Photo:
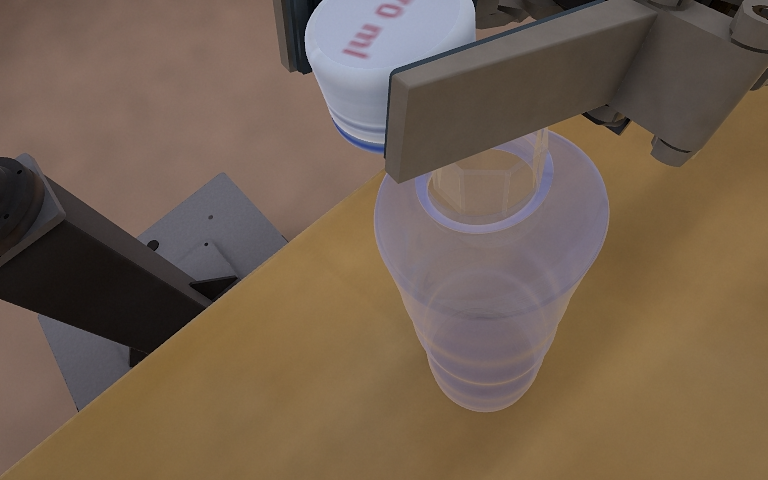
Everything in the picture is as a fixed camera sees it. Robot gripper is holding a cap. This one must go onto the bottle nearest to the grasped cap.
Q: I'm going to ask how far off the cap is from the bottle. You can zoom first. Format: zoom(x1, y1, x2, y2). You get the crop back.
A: zoom(170, 0, 640, 470)
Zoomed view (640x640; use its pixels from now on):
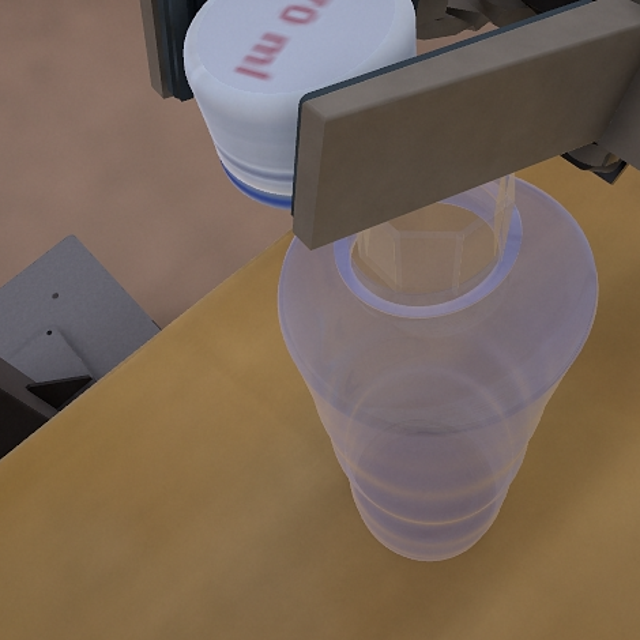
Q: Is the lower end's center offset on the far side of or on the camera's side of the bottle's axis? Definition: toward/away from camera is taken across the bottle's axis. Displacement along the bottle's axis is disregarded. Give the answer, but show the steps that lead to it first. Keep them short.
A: Lower end at (316, 131), bottle at (432, 174)
Gap along the axis ≈ 6.9 mm
Pushed straight on, it lands at (322, 160)
Its miss has a component of 28.4 px away from the camera
Scale that way ≈ 4.39 px/mm
Offset = 28.4 / 4.39 = 6.5 mm
Answer: far side
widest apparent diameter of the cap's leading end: 203 px
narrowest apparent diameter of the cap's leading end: 146 px
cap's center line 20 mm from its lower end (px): (294, 26)
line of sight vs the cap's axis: 46°
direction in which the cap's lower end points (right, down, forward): [0.19, 0.45, 0.87]
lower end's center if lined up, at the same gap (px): (433, 144)
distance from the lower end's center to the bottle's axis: 19.7 mm
